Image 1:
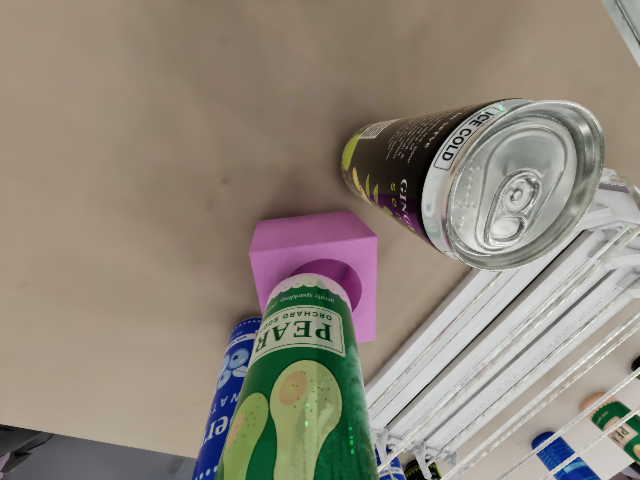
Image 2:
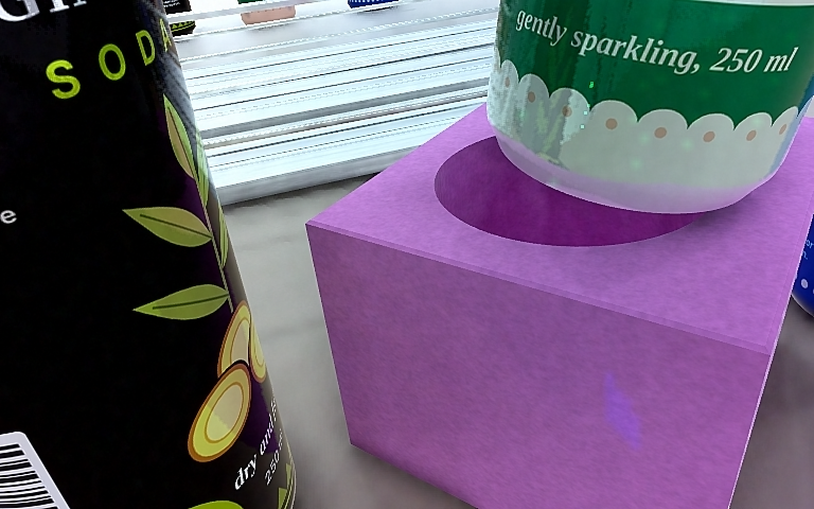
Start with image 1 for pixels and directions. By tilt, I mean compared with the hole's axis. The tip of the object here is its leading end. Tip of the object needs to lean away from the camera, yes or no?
Yes

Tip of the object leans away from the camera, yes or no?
No

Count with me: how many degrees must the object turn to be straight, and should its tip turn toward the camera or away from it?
2 degrees, away from the camera.

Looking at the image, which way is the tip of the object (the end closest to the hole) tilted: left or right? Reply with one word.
right

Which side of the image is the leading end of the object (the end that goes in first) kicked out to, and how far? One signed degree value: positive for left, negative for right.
-9°

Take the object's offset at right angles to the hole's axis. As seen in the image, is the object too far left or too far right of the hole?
Too far left

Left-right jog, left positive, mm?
-9.8 mm
